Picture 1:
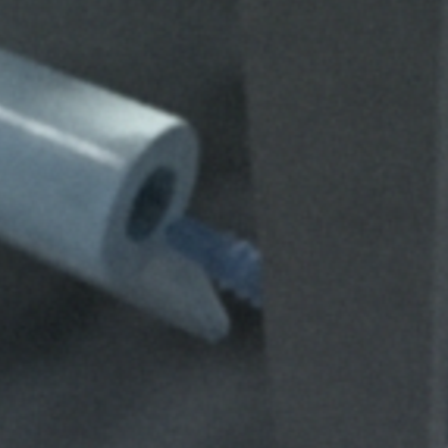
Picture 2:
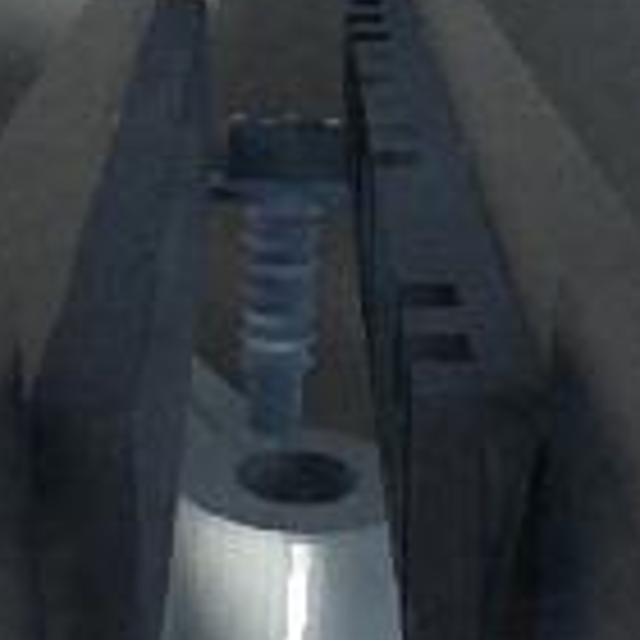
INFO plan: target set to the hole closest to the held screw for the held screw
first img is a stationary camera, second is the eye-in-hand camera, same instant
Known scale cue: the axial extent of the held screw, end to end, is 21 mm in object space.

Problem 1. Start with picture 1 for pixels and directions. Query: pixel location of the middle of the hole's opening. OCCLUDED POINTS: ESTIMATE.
(151, 203)
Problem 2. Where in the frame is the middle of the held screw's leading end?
(161, 224)
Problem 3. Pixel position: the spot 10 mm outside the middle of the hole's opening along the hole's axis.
(256, 249)
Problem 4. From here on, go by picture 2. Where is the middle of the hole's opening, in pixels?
(296, 476)
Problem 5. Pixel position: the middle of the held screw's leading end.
(270, 448)
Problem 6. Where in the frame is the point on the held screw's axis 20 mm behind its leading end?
(287, 132)
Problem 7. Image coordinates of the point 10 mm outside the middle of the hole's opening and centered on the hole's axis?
(307, 322)
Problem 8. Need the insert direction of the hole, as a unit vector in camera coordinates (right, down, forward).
[-0.08, 0.96, 0.28]
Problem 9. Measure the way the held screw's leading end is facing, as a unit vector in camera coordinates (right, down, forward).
[-0.06, 0.99, 0.13]
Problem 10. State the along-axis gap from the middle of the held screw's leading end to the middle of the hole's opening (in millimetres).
0.0 mm
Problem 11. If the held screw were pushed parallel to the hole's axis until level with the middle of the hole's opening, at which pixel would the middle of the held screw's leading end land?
(270, 448)
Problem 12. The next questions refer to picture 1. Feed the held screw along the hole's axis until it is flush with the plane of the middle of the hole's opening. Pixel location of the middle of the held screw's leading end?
(161, 224)
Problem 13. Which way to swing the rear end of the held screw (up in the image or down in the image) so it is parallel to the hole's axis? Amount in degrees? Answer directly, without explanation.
up, 5 degrees
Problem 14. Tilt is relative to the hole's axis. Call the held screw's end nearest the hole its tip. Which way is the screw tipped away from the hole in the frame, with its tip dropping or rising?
rising
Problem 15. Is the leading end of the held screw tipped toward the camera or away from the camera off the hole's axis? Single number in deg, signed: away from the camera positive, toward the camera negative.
-7
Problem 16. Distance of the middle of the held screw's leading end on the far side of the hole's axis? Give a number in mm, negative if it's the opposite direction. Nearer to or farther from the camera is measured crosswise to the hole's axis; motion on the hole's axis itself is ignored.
3.9
